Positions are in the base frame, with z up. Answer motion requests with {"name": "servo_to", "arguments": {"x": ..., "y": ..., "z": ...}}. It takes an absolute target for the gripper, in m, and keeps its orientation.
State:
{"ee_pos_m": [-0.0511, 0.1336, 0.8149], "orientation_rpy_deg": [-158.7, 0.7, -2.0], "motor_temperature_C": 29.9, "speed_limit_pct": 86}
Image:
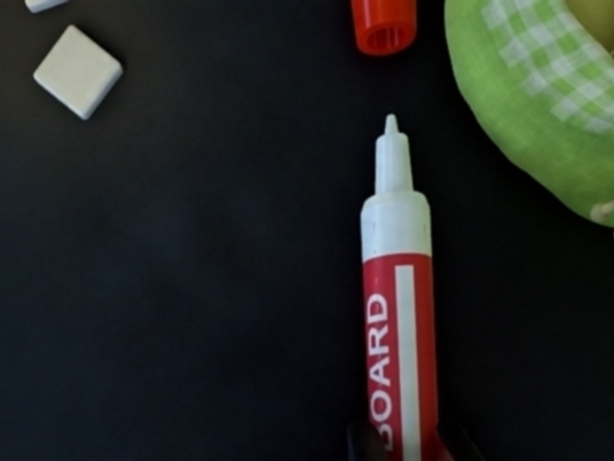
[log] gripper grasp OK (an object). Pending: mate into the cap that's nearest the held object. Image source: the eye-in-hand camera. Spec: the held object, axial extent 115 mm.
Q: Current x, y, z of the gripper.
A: [-0.0511, 0.1336, 0.8149]
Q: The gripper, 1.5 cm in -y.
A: {"name": "servo_to", "arguments": {"x": -0.0511, "y": 0.1186, "z": 0.8149}}
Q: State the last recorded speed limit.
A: 86%
